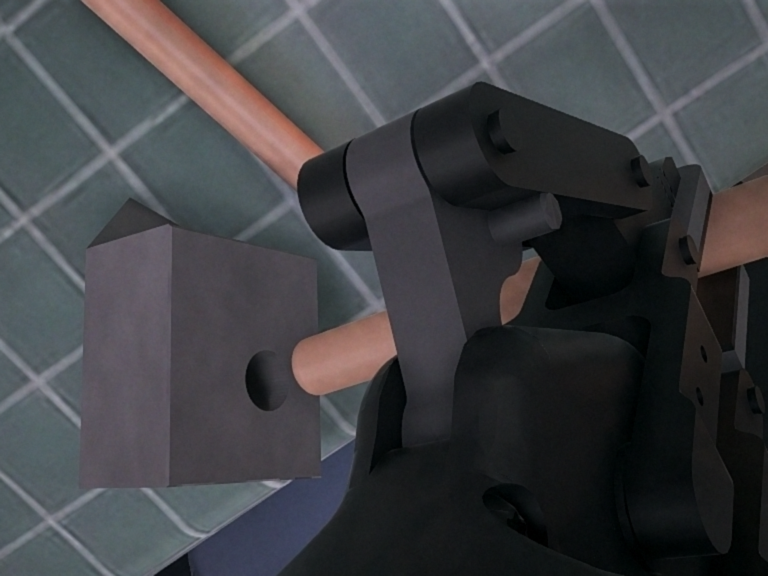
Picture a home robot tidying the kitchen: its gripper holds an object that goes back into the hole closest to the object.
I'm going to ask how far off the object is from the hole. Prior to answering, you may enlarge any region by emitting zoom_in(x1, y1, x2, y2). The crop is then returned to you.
zoom_in(190, 270, 370, 450)
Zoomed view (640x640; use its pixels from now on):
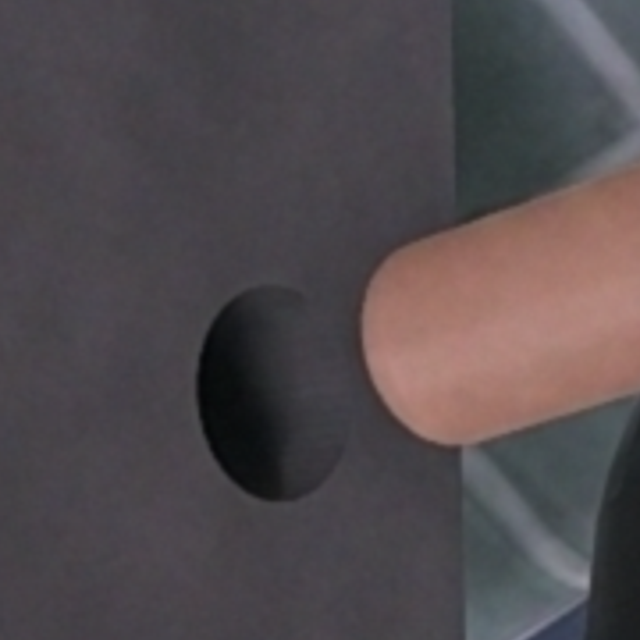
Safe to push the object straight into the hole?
No. Tilt the object's tail end 9 degrees toward the bottom of the picture and 7 degrees nearer to the camera, pivoting on its leading end. Move the object 1.7 mm toward the bottom of the picture and 2.2 mm nearer to the camera. Then guide it straight in.
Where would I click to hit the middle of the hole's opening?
x=276, y=393
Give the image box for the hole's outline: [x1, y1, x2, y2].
[196, 284, 352, 502]
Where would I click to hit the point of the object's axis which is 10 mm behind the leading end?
x=513, y=319
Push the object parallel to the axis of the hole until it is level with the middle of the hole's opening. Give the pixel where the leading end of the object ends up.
x=294, y=368
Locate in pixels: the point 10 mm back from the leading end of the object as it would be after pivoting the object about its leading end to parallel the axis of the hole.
x=507, y=341
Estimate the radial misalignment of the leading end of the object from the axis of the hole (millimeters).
2.8
